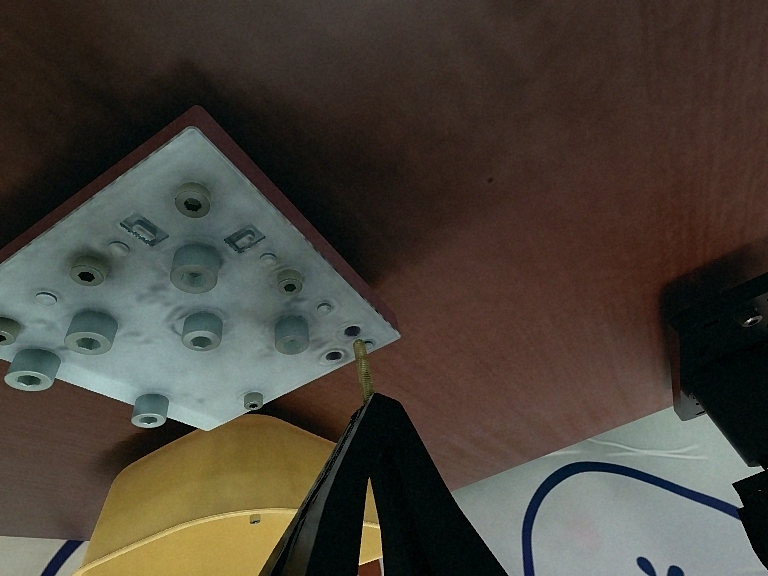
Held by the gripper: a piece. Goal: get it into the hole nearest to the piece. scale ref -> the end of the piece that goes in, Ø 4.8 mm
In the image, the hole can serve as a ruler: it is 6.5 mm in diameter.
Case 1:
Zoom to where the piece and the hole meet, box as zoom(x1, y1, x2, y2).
zoom(300, 300, 430, 430)
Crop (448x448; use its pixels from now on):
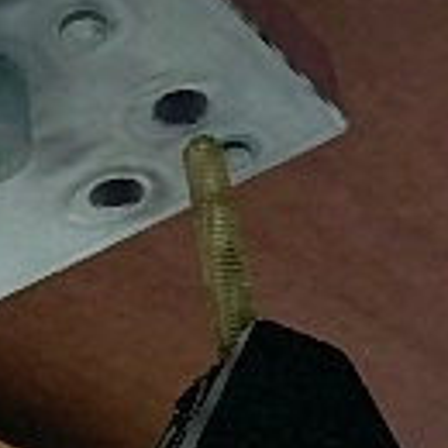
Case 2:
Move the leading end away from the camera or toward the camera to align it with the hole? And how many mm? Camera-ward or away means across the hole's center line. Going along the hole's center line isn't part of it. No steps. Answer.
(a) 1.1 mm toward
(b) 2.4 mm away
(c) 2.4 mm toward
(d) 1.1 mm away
c
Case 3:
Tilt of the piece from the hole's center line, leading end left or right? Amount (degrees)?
0 degrees
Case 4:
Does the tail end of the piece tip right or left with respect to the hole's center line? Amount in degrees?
0 degrees
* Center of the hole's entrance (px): [180, 108]
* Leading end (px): [201, 143]
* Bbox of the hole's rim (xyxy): [153, 91, 208, 125]
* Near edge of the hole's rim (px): [177, 92]
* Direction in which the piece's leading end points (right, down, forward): [-0.20, -0.72, 0.67]
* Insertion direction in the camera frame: [-0.20, -0.72, 0.66]
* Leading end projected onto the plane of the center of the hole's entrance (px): [196, 118]
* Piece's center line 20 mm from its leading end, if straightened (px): [230, 295]
